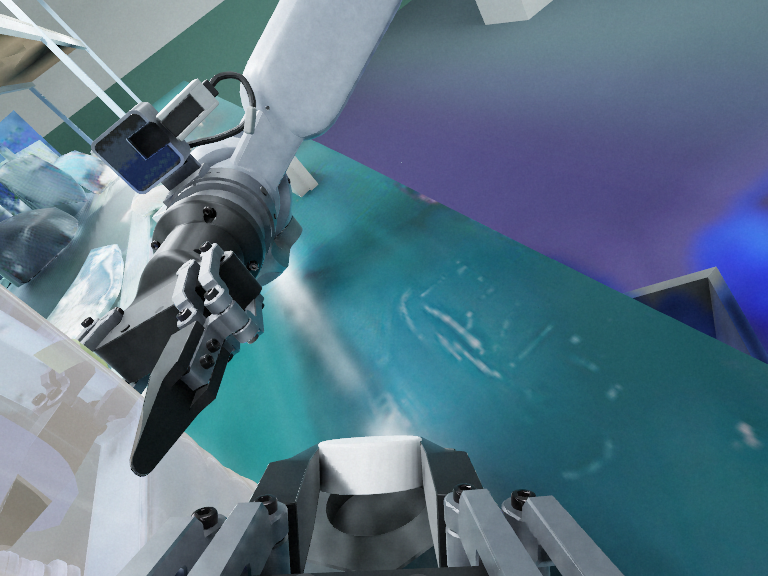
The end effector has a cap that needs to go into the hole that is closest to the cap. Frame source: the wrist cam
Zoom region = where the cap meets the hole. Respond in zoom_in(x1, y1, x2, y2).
zoom_in(310, 336, 550, 576)
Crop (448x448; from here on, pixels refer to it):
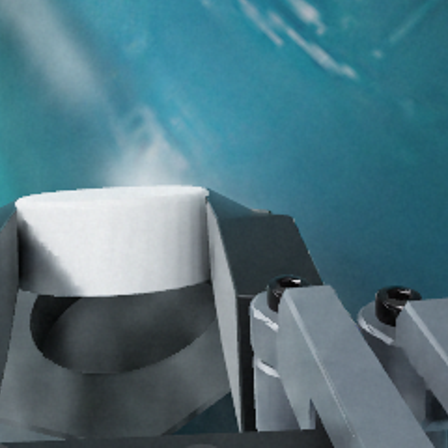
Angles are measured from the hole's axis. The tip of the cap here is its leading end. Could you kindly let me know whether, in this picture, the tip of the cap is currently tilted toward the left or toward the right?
The tip is tilted toward the left.
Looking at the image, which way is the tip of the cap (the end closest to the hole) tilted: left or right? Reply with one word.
left
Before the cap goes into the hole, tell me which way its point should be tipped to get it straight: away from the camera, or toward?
Away
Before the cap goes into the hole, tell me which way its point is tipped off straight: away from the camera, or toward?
Toward
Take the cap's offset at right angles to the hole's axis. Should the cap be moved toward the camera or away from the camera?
away from the camera
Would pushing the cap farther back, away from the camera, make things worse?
No
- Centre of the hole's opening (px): (127, 298)
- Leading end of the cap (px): (116, 278)
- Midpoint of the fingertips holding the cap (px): (114, 207)
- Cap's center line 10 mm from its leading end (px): (113, 221)
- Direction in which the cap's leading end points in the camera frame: [0.05, 0.97, -0.23]
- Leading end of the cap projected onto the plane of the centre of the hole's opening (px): (128, 325)
